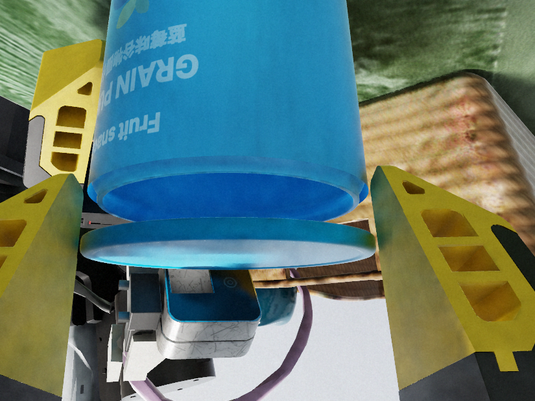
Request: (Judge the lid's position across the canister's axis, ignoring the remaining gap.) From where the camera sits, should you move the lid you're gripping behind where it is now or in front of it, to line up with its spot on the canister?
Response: In front
